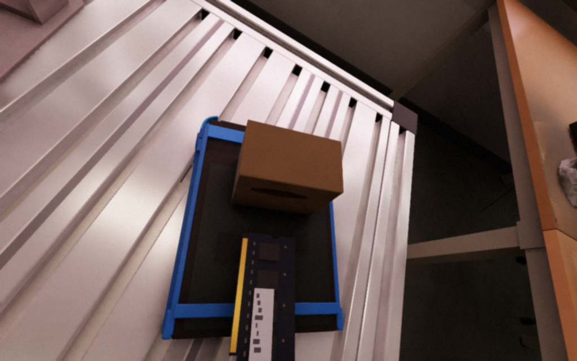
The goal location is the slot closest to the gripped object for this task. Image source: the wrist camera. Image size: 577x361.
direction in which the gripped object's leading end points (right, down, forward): [0.02, -0.85, 0.52]
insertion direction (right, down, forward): [0.05, -0.90, 0.43]
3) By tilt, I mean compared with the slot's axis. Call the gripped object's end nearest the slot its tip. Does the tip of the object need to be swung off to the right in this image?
Yes.
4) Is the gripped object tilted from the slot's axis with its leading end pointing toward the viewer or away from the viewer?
away
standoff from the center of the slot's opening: 25 mm
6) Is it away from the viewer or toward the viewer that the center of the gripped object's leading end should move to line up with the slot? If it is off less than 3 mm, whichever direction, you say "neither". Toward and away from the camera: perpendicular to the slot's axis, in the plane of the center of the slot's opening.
neither
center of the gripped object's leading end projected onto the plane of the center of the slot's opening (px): (273, 194)
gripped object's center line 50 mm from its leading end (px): (263, 341)
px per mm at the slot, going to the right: 1.7
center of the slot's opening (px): (279, 193)
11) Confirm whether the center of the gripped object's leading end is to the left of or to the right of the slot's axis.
left
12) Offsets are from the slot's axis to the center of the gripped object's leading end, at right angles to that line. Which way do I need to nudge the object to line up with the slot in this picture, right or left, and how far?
Right, 4 mm
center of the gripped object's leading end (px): (269, 235)
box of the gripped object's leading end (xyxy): [242, 231, 295, 238]
